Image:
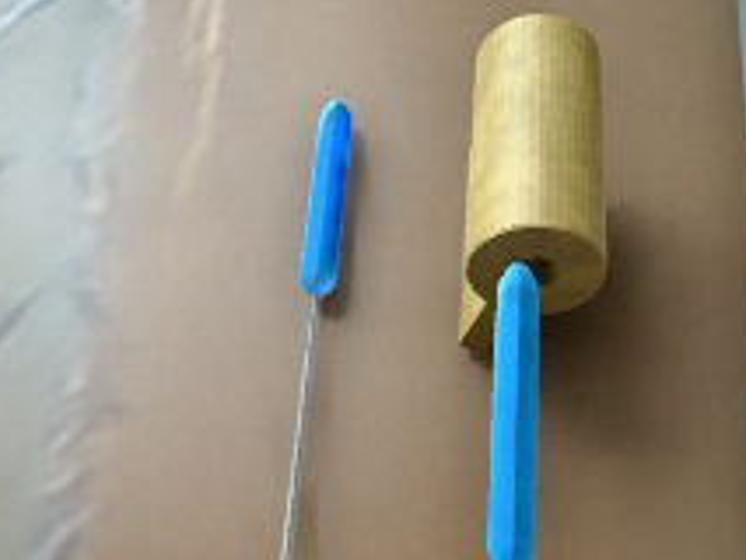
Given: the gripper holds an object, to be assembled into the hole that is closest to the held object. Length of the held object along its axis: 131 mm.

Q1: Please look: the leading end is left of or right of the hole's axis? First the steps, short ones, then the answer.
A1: Leading end at (518, 269), hole at (535, 273)
Gap along the axis ≈ 4.4 mm
Pushed straight in, it lands at (519, 245)
Its miss has a component of 16.8 px left
Scale that way ≈ 6.88 px/mm
Offset = 16.8 / 6.88 = 2.4 mm
=> Left
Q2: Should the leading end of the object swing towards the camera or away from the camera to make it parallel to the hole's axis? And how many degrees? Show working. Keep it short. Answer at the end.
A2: If it were straight, the object would be seen about 51° from end-on
It's seen about 54° from end-on
Its back end leans 54 - 51 = 3° away from the camera, so its leading end points towards the camera
=> Away, 3°
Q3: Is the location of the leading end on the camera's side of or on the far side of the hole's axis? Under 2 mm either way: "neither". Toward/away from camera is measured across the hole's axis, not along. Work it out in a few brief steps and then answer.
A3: Leading end at (518, 269), hole at (535, 273)
Gap along the axis ≈ 4.4 mm
Pushed straight in, it lands at (519, 245)
Its miss has a component of 27.9 px towards the camera
Scale that way ≈ 4.38 px/mm
Offset = 27.9 / 4.38 = 6.4 mm
=> Camera's side
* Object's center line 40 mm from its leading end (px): (511, 530)
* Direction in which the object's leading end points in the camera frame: [0.07, -0.88, 0.47]
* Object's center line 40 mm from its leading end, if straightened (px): (513, 522)
